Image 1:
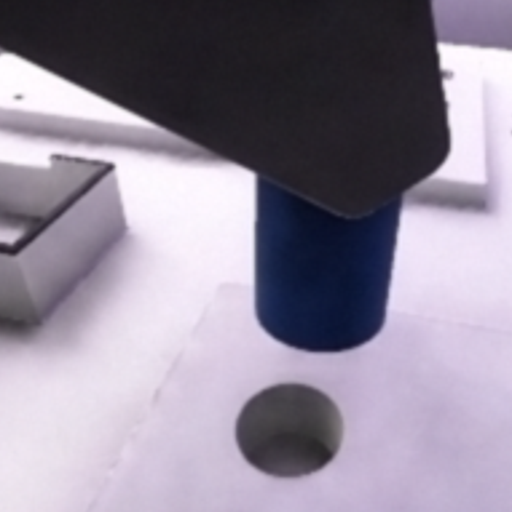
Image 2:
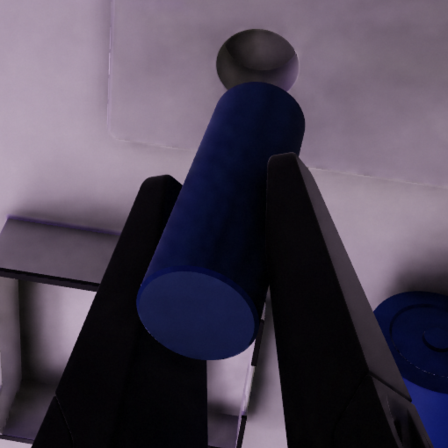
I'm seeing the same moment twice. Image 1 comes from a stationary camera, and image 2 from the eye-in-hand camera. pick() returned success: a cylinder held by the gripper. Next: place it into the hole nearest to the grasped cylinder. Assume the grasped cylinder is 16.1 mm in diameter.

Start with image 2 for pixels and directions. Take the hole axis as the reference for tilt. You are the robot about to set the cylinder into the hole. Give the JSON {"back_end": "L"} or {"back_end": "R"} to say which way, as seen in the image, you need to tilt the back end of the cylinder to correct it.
{"back_end": "R"}
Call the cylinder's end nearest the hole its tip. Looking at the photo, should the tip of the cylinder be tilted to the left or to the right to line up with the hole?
To the left.
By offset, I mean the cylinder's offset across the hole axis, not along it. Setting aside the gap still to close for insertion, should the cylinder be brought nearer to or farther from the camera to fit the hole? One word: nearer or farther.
farther
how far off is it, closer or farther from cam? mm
closer, 4 mm
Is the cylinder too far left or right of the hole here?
right
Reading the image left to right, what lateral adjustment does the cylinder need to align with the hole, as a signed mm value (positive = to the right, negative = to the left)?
-2 mm
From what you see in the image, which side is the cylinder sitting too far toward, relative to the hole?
The right
